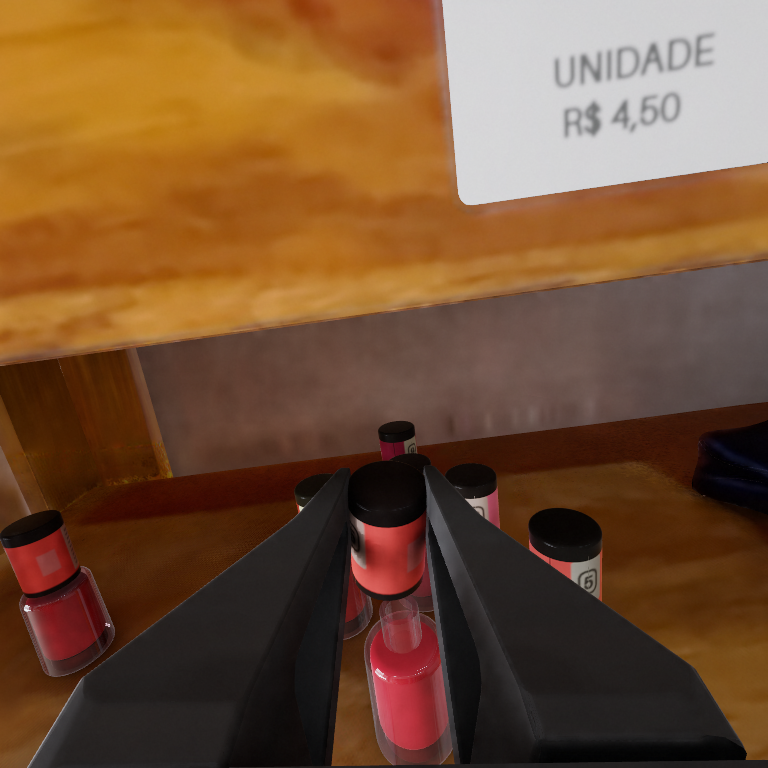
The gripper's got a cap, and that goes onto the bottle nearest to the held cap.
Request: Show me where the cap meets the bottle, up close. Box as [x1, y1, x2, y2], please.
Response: [240, 390, 550, 700]
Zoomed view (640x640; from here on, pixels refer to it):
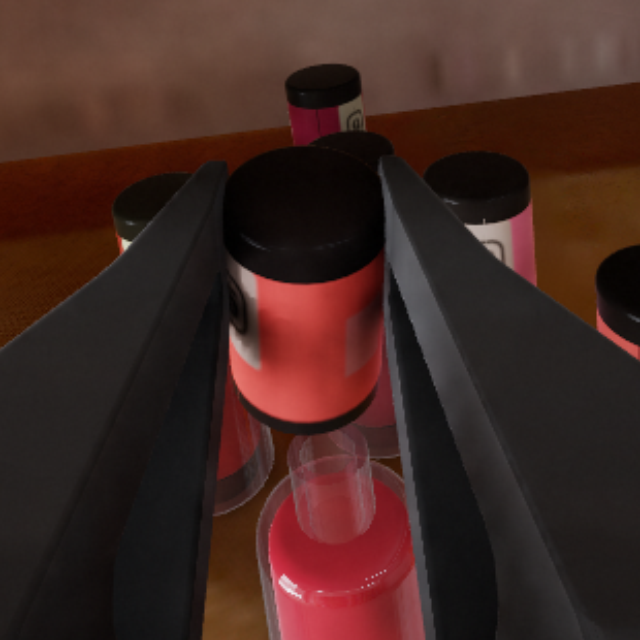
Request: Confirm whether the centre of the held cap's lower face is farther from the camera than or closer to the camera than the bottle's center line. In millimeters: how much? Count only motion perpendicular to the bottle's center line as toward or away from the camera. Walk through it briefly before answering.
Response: Lower end at [306, 368], bottle at [327, 451]
Gap along the axis ≈ 21.9 mm
Pushed straight on, it lands at [324, 490]
Its miss has a component of 38.4 px closer to the camera
Scale that way ≈ 5.17 px/mm
Offset = 38.4 / 5.17 = 7.4 mm
Answer: closer, 7.4 mm
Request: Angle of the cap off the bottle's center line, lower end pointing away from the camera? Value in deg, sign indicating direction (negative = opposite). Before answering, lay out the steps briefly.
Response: Lower end at [306, 368]
30 mm back along its center line: [303, 201]
If it were straight, that would be at [277, 182]
The difference has a component of 18.9 px closer to the camera
At about 3.6 px/mm, that's 18.9 / 3.6 = 5.2 mm
Its upper end leans asin(5.2 / 30) = 10° that way, so its lower end points farther from the camera
Answer: +10
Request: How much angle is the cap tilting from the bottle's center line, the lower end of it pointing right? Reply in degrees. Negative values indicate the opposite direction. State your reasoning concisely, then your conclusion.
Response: Lower end at [306, 368]
30 mm back along its center line: [303, 201]
If it were straight, that would be at [277, 182]
The difference has a component of 23.1 px right
At about 7.48 px/mm, that's 23.1 / 7.48 = 3.1 mm
Its upper end leans asin(3.1 / 30) = 6° that way, so its lower end points left
Answer: -6
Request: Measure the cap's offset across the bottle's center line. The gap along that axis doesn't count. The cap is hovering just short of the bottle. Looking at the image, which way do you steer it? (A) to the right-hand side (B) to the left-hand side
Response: A
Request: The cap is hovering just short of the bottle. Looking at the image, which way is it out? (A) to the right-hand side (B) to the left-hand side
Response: B
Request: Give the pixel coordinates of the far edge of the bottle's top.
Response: [322, 420]
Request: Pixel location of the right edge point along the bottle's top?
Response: [367, 443]
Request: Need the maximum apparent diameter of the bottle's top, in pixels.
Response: 82 px
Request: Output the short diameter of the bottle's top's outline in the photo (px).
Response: 64 px
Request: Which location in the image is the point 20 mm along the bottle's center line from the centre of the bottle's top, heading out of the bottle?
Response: [311, 344]
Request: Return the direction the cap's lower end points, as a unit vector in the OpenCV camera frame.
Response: [0.01, 0.91, 0.41]
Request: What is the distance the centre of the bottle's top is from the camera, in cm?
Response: 15.3 cm
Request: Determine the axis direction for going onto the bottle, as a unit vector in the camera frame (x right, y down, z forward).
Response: [0.13, 0.96, 0.25]
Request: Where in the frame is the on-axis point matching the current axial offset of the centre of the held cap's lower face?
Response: [309, 334]
